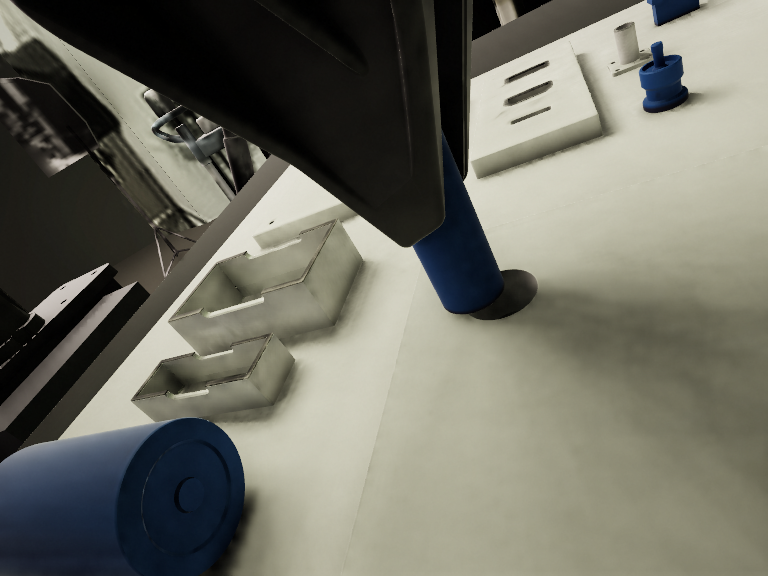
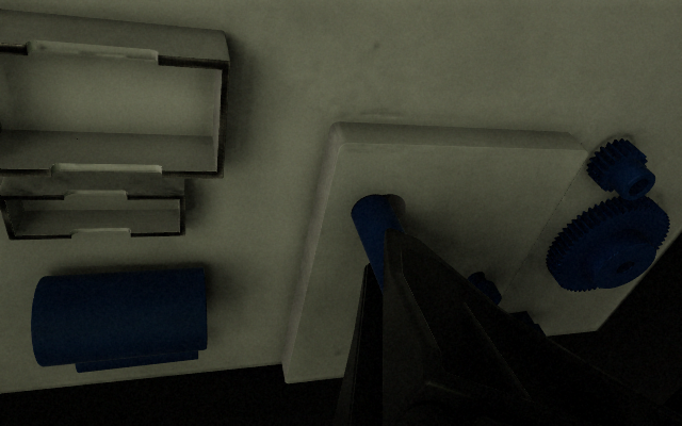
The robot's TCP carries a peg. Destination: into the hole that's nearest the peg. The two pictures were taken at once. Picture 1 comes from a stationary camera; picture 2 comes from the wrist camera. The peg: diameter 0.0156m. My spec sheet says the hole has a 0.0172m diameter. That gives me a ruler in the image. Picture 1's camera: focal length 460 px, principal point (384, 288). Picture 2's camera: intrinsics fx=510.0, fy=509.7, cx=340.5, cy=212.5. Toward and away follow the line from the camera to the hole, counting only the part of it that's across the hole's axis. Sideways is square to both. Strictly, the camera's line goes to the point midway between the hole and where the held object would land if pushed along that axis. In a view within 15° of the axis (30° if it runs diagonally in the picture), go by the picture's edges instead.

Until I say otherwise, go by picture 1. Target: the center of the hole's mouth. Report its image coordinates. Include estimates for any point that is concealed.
(499, 293)
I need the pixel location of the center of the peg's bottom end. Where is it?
(473, 293)
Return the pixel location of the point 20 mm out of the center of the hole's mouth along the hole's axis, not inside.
(468, 223)
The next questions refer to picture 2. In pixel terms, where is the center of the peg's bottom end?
(370, 209)
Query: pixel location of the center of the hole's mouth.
(384, 211)
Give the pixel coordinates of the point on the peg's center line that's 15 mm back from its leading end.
(382, 236)
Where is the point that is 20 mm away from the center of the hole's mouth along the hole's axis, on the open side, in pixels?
(401, 248)
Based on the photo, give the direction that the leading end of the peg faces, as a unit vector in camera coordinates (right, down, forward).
[-0.25, -0.65, 0.72]
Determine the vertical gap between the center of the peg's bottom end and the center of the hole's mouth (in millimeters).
0 mm
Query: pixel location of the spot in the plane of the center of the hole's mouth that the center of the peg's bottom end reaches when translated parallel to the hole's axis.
(370, 208)
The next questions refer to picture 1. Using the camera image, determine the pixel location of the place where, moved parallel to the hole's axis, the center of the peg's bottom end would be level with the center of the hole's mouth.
(473, 294)
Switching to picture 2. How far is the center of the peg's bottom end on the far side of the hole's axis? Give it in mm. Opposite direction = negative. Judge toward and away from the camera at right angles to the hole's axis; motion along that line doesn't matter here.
-5
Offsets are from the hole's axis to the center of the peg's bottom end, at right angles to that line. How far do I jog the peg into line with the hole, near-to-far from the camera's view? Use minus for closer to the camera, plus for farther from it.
+5 mm
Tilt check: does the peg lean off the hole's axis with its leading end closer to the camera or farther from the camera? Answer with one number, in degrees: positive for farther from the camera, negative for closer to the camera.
0
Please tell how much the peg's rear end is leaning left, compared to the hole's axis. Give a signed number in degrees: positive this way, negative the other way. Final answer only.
-1
